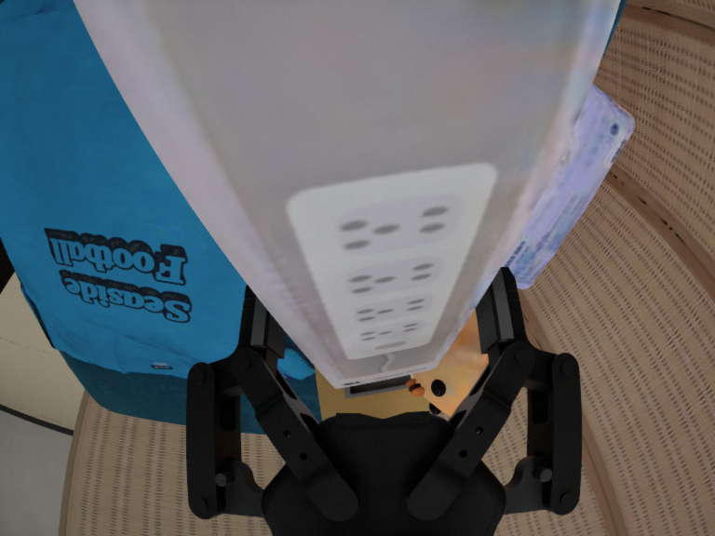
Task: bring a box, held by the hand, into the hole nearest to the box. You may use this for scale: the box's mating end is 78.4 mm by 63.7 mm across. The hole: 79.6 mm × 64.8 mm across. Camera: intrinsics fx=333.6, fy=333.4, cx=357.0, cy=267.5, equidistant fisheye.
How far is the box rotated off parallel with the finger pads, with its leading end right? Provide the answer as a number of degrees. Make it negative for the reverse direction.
-0.7
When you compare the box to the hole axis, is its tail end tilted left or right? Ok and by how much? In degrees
left, 0.7 deg
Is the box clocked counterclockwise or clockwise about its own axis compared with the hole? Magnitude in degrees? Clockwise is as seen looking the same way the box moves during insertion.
counterclockwise, 1.4 deg
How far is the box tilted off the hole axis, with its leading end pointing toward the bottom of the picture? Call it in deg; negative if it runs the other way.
7.3
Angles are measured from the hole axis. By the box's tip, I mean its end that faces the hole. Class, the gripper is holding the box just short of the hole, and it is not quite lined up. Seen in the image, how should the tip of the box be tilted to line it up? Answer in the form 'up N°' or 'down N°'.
up 7.3°
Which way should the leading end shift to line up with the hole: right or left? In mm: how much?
left, 0.9 mm
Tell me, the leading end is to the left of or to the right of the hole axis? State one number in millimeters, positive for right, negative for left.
0.9
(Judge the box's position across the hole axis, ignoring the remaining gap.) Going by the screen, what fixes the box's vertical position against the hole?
Bring it lower
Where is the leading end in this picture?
(377,341)
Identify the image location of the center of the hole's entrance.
(376,364)
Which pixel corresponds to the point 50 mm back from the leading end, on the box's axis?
(376,319)
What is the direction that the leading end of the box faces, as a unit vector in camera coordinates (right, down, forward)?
[0.07, 0.49, 0.87]
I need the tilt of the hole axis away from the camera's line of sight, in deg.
5.3 deg
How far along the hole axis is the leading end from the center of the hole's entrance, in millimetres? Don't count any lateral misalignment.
Can't tell exactly when looking along the axis: probably 145 to 189 mm. A side view would settle it.
